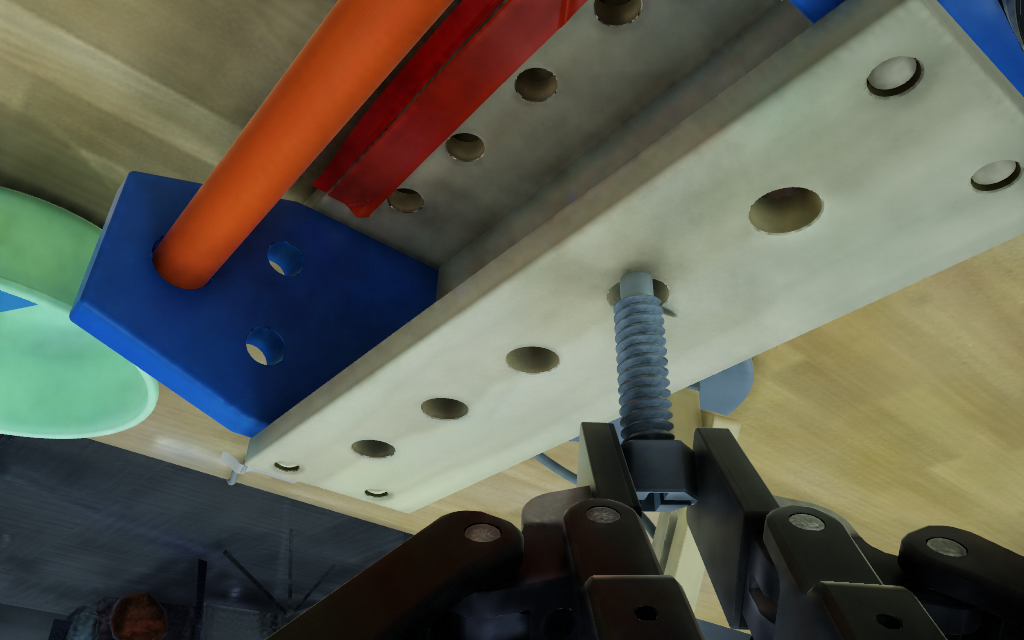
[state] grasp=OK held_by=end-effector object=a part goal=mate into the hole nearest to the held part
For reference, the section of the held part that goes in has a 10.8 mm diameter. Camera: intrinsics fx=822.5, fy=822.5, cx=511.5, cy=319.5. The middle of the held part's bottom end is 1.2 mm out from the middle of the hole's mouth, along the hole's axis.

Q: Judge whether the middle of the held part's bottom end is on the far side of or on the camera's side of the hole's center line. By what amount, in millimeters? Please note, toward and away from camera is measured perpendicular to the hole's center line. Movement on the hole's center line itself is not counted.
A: 9 mm to the camera's side
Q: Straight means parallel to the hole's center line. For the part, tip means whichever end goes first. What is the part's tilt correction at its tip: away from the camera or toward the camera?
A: The tip needs 7° away from the camera.
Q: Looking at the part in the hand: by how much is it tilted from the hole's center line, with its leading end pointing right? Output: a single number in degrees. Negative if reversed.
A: 0
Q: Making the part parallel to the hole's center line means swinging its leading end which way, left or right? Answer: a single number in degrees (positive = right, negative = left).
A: 0
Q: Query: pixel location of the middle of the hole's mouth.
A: (638, 296)
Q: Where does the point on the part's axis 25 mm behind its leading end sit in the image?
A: (643, 379)
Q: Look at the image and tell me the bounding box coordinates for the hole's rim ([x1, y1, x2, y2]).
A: [608, 278, 669, 313]
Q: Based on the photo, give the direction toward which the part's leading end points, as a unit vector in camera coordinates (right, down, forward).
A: [0.00, -0.90, 0.44]
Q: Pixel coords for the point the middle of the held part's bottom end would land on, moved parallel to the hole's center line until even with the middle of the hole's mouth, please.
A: (635, 273)
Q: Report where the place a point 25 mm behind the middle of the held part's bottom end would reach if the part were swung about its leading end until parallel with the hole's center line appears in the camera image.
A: (641, 373)
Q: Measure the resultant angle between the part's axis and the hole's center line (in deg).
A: 7
